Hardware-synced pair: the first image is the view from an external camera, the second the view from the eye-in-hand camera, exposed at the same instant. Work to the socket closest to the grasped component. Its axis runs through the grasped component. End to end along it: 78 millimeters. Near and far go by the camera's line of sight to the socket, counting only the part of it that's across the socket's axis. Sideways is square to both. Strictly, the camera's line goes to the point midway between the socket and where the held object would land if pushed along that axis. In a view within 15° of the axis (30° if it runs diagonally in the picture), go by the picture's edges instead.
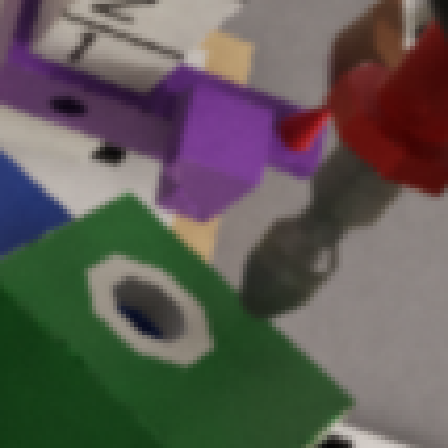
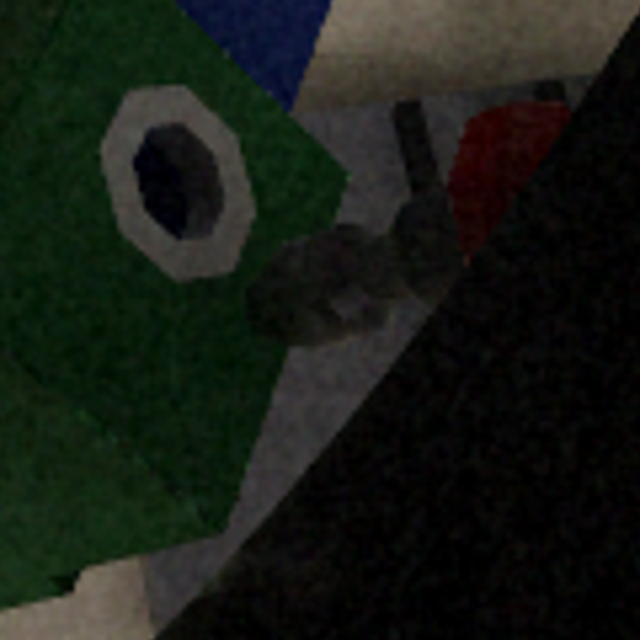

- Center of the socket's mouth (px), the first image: [149, 310]
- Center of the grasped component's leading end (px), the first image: [253, 307]
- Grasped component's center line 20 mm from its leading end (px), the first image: [401, 128]
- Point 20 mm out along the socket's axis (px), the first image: [290, 129]
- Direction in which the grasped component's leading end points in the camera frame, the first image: [-0.43, 0.69, 0.59]
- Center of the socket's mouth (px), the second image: [178, 182]
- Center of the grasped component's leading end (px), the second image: [260, 310]
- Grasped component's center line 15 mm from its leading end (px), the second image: [468, 241]
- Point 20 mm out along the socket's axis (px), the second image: [447, 77]
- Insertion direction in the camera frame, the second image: [-0.72, 0.33, 0.61]
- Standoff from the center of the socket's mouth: 3 mm
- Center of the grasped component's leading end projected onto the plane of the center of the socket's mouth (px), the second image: [223, 322]
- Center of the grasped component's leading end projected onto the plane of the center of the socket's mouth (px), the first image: [233, 331]
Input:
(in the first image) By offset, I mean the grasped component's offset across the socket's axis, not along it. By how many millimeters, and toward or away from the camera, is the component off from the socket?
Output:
5 mm away from the camera.
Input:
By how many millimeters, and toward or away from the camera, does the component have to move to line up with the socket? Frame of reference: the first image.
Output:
5 mm toward the camera.
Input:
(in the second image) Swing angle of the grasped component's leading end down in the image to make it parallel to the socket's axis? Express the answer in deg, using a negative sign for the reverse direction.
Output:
0
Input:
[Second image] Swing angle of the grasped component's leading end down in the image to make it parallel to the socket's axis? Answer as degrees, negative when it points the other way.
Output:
0
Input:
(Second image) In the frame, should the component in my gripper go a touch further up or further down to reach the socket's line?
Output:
up
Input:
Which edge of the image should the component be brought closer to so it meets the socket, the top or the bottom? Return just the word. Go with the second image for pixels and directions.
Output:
top
